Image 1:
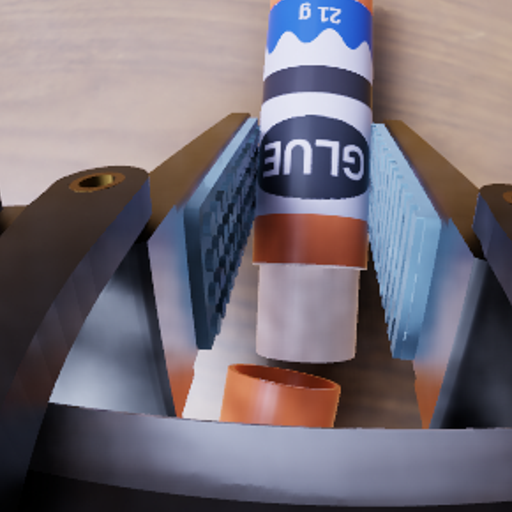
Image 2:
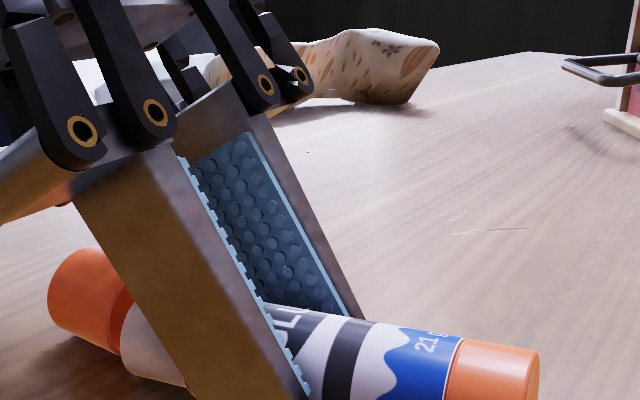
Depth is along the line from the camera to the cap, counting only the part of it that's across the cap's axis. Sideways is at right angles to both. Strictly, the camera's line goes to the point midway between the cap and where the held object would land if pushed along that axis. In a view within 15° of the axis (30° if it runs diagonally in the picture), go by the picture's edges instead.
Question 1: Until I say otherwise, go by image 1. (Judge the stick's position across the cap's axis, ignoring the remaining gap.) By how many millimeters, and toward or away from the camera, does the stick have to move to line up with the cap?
3 mm toward the camera.

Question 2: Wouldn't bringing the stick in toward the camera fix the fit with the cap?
Yes

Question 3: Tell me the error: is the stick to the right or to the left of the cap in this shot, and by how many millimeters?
To the right, 4 millimeters

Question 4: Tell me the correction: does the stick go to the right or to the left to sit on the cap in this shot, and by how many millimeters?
To the left, 4 millimeters

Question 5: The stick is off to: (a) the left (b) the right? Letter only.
b

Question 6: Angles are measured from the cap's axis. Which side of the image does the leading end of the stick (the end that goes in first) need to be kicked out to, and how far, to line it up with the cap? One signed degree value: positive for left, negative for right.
8°

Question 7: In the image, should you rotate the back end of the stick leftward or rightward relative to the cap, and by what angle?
Rightward, 8°

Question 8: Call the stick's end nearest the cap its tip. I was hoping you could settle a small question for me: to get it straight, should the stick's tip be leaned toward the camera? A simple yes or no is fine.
Yes

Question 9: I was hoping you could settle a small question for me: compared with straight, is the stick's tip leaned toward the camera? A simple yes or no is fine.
No

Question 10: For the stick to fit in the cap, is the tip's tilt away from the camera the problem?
Yes
